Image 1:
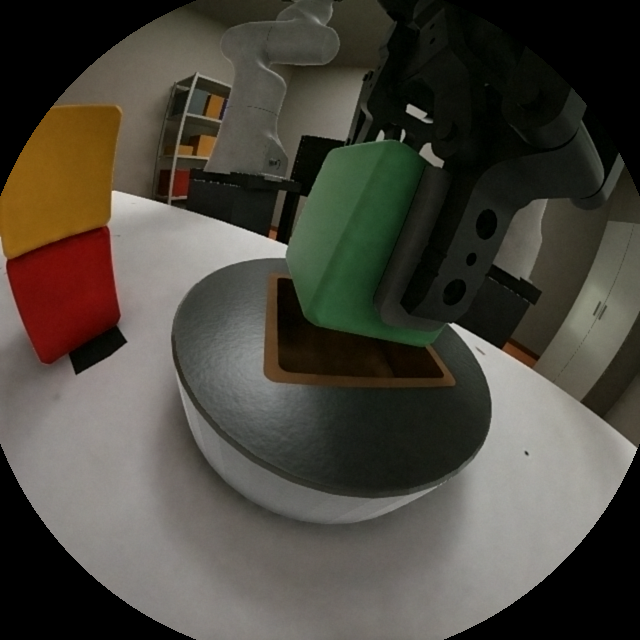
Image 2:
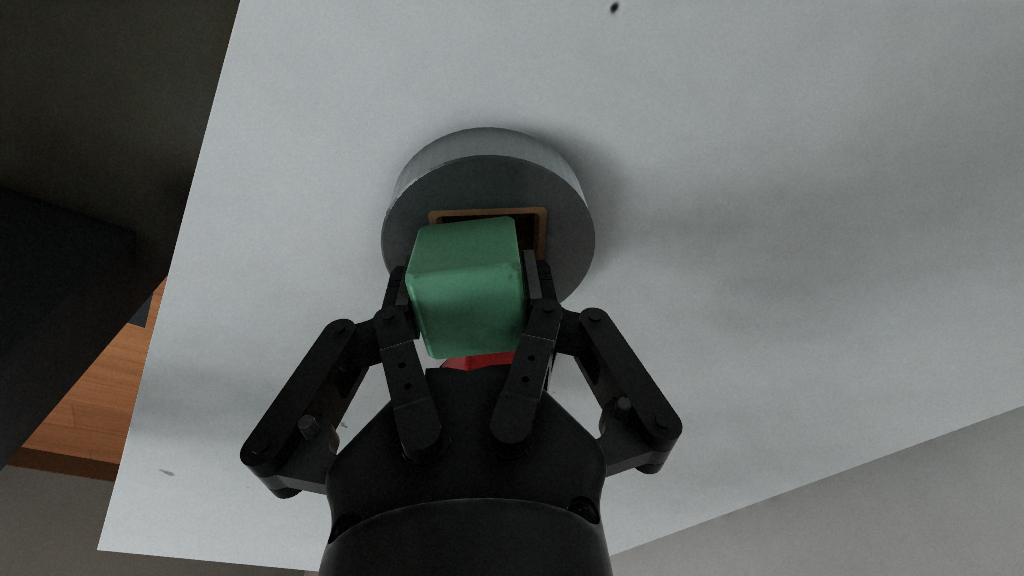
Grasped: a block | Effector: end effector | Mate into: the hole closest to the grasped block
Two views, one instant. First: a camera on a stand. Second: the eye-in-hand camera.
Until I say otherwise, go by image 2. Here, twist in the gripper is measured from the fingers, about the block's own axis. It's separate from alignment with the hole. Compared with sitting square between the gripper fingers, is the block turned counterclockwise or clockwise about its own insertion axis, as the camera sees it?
Counterclockwise
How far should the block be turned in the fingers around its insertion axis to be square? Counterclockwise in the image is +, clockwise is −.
-6°
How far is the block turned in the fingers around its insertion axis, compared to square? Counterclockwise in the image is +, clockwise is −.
6°
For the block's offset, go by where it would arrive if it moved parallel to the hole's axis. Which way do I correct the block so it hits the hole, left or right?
right
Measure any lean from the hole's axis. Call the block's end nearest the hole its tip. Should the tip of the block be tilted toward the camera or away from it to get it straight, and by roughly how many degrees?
Toward the camera, 8°
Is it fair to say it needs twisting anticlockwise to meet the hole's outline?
No
